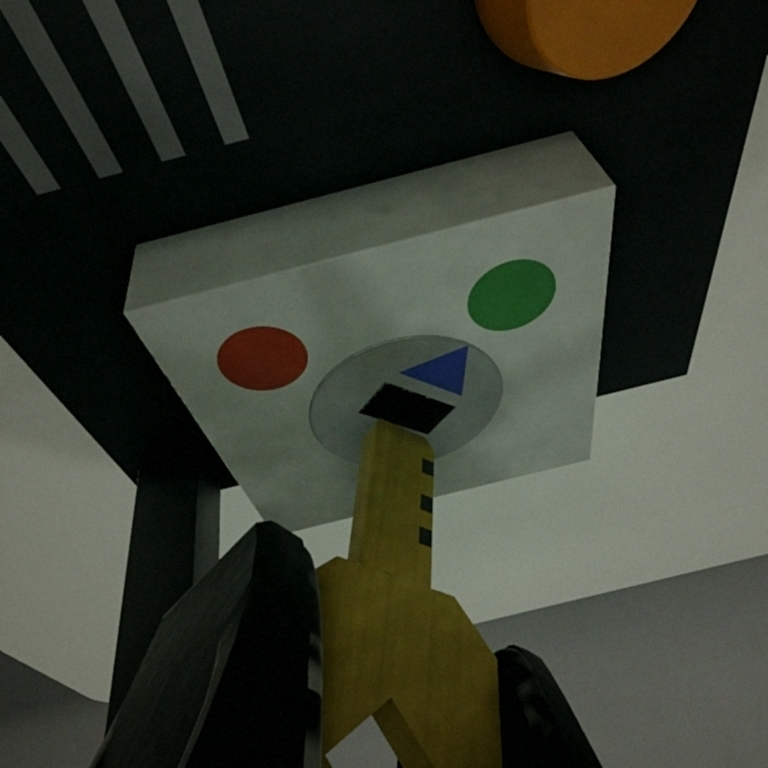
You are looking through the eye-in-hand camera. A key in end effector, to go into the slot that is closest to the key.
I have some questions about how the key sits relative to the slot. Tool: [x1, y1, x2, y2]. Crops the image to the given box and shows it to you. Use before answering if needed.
[270, 220, 640, 590]
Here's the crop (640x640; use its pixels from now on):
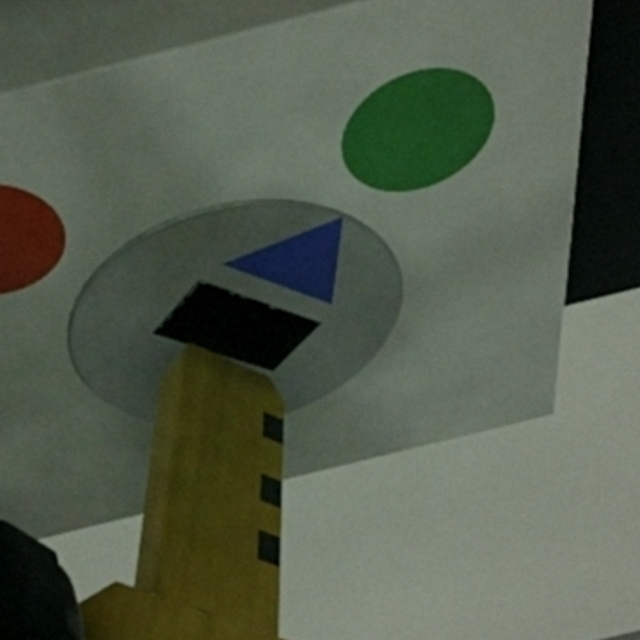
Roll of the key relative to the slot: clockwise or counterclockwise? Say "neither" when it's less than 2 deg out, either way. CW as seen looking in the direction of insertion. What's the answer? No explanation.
Counterclockwise
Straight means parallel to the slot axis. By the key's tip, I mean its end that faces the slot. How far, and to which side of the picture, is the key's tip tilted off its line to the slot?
12.9° to the right
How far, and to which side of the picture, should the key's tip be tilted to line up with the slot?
12.9° to the left
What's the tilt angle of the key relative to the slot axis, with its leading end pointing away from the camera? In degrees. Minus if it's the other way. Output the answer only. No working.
+3.7
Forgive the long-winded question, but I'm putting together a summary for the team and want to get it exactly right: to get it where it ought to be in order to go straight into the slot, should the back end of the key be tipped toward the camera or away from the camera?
Away
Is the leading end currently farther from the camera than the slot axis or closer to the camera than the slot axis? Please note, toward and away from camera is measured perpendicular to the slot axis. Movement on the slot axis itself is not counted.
Closer
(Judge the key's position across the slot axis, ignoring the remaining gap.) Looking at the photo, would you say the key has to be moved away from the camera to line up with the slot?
Yes
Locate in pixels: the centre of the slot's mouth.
(238, 327)
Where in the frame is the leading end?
(224, 364)
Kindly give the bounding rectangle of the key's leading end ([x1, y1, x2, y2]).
[169, 334, 279, 393]
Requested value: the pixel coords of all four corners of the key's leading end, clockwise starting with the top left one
(187, 334), (279, 374), (260, 393), (169, 354)
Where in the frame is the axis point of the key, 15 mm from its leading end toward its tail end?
(213, 517)
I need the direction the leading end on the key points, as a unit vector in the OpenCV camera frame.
[0.08, -0.71, 0.70]
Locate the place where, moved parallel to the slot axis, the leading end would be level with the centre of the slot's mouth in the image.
(216, 326)
